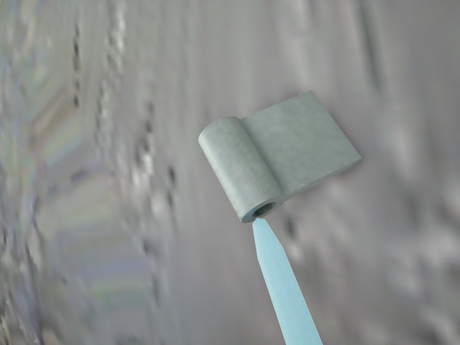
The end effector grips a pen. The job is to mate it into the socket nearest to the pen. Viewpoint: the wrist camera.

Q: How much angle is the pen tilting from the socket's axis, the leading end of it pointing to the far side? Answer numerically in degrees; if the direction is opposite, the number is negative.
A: 17

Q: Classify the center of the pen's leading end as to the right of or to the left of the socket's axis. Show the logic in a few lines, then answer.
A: Leading end at (257,217), socket at (264,209)
Gap along the axis ≈ 1.1 mm
Pushed straight in, it lands at (255,214)
Its miss has a component of 10.0 px left
Scale that way ≈ 3.15 px/mm
Offset = 10.0 / 3.15 = 3.2 mm
=> left
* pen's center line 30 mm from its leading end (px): (291,309)
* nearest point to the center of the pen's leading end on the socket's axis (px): (265,212)
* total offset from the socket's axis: 3.2 mm
